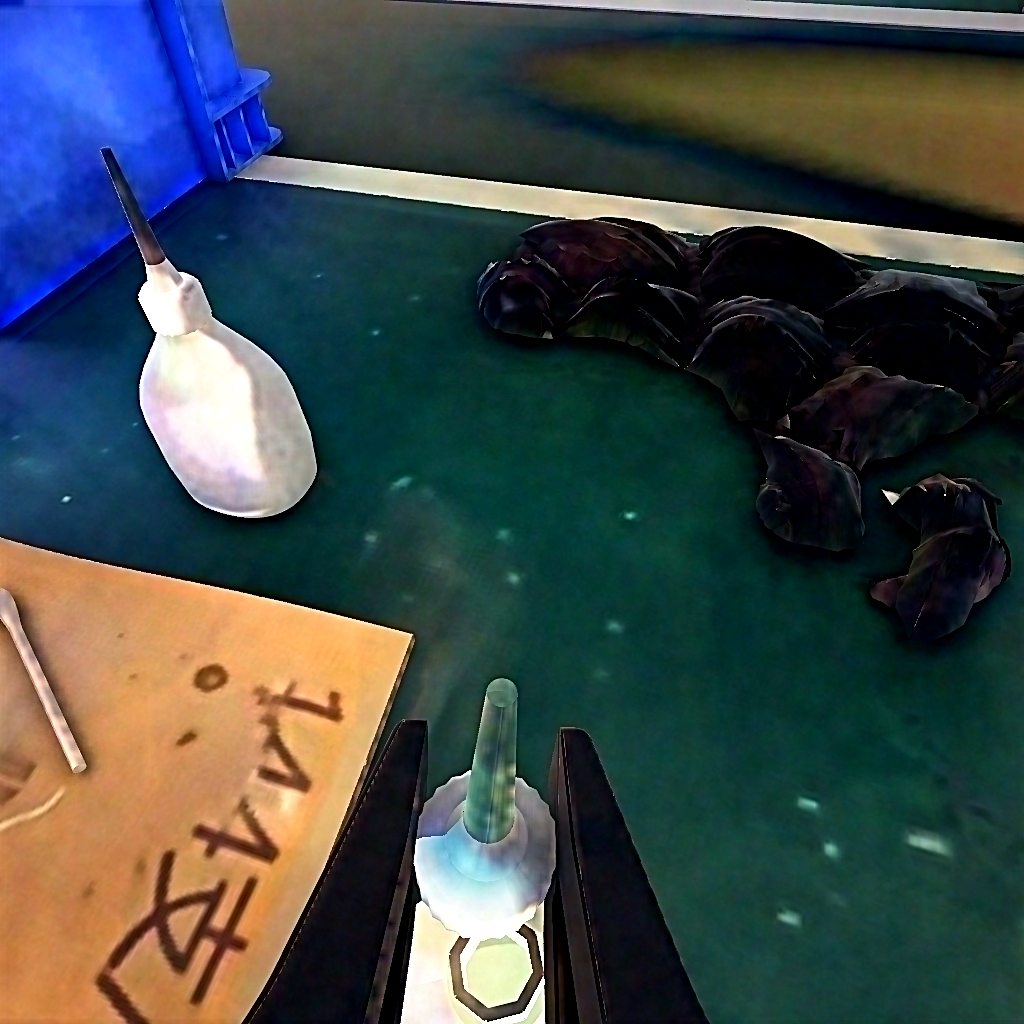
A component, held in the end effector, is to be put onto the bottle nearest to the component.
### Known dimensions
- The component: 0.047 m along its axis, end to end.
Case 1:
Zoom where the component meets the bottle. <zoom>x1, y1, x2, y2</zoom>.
<zoom>290, 614, 700, 1024</zoom>
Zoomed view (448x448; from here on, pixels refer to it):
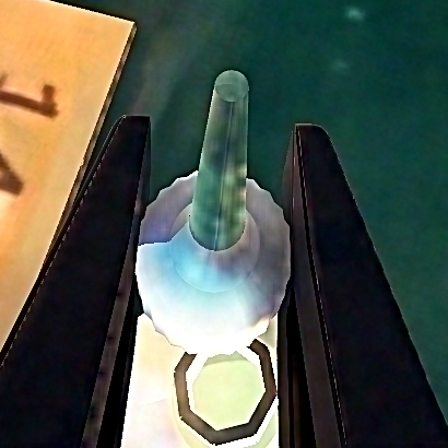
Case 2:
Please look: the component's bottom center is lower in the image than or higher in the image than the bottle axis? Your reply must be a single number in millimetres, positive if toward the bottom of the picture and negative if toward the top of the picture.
-8.2
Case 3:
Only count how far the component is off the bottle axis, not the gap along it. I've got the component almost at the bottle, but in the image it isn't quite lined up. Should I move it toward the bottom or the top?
bottom
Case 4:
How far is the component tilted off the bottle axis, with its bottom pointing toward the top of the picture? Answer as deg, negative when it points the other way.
1
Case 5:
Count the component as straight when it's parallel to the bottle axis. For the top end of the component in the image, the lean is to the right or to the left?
right
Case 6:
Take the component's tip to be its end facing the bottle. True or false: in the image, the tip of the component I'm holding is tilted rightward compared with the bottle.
False
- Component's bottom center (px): (211, 273)
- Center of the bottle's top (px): (224, 382)
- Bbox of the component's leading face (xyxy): [137, 197, 285, 358]
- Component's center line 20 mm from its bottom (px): (217, 215)
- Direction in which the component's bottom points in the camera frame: [-0.06, 0.63, 0.77]
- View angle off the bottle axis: 9 degrees
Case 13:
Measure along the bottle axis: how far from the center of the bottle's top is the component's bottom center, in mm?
Unclear when looking along the axis: probably 8 to 20 mm. A side view would settle it.
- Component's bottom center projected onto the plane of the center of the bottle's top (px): (219, 305)
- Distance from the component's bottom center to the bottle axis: 8.3 mm
